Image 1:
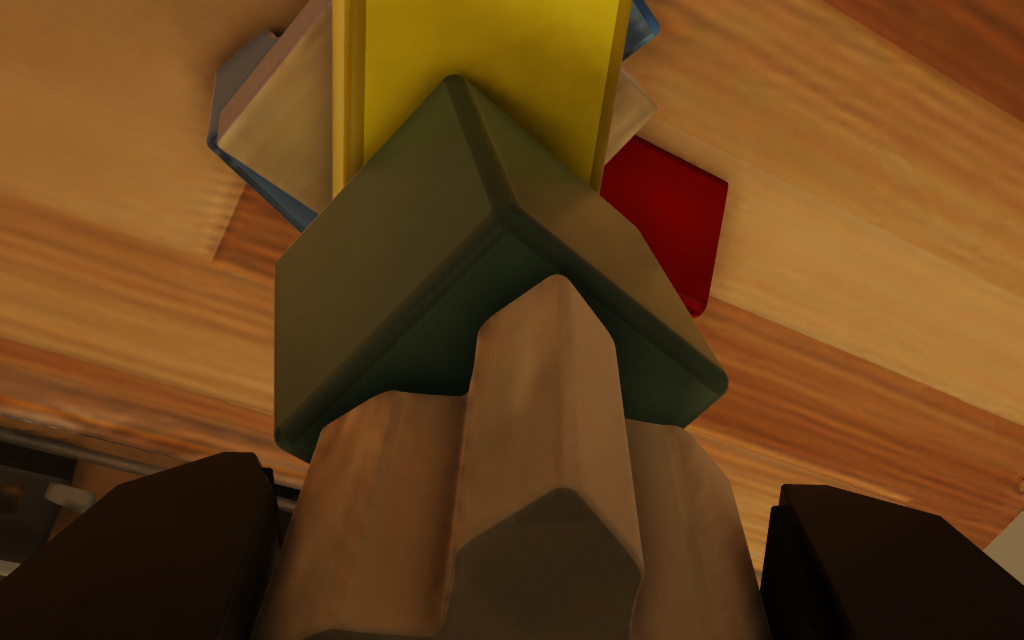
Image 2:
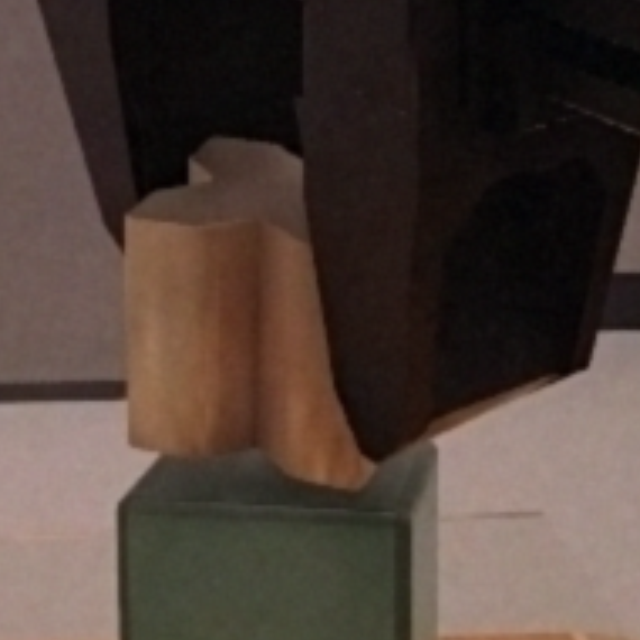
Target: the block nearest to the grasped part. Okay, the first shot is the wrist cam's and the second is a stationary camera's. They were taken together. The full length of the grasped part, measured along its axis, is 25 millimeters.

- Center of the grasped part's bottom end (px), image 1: [525, 458]
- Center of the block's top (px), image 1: [512, 419]
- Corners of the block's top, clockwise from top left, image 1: [507, 205], [741, 391], [516, 580], [265, 450]
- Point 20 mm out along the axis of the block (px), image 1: [566, 604]
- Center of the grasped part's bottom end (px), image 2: [281, 415]
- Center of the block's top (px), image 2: [284, 465]
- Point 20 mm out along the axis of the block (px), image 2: [282, 274]
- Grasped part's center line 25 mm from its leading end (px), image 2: [286, 189]
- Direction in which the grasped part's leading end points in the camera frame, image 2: [0.02, 0.92, 0.39]
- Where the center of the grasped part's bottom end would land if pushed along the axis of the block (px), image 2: [281, 465]
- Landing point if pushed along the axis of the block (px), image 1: [513, 417]
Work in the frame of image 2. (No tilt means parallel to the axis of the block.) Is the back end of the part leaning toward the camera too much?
Yes
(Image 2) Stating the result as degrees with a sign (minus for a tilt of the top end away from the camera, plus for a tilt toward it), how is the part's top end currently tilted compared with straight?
+14°
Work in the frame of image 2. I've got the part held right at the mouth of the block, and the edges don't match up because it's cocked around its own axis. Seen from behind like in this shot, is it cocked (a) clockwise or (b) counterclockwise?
a
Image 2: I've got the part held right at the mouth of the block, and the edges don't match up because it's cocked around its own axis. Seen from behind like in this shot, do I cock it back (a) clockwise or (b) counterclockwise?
b
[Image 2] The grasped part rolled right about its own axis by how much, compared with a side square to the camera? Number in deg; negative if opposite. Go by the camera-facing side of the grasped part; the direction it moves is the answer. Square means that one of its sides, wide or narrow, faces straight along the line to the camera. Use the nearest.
-18
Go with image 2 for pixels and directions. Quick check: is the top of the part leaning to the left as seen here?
No.
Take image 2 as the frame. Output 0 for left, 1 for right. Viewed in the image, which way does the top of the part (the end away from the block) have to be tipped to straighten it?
0
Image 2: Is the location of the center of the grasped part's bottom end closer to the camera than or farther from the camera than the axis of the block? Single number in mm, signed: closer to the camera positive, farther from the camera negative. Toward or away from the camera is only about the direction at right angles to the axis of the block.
+0.1
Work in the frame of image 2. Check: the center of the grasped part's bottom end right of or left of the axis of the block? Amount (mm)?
Left, 0.3 mm
